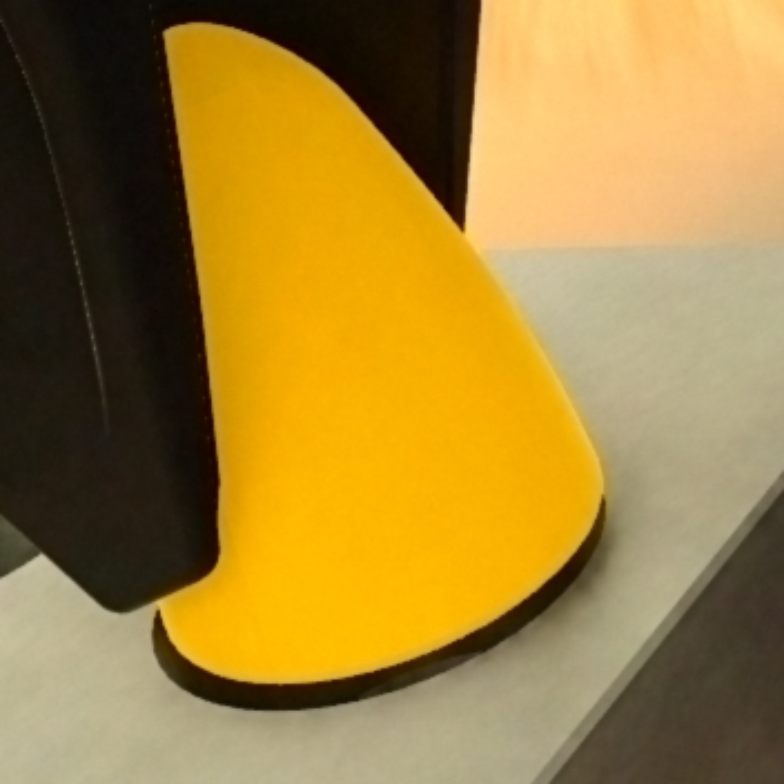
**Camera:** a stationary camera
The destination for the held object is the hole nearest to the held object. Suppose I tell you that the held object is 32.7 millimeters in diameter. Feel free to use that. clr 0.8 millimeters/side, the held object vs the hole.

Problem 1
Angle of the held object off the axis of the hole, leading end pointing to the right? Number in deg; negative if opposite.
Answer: 1
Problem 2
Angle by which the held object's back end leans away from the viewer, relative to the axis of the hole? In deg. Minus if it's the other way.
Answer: 1
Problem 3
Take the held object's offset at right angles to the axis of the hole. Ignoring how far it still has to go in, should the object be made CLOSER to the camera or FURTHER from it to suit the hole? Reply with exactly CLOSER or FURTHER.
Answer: FURTHER
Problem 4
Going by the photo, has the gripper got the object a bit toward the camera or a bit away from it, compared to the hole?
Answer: A bit toward the camera, 1.4 mm.
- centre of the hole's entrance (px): (373, 561)
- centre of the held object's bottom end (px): (382, 548)
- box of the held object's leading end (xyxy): [168, 427, 606, 690]
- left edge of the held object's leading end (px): (168, 632)
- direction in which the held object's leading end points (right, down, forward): [0.34, 0.81, 0.48]
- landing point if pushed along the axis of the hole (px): (388, 566)
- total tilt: 1°
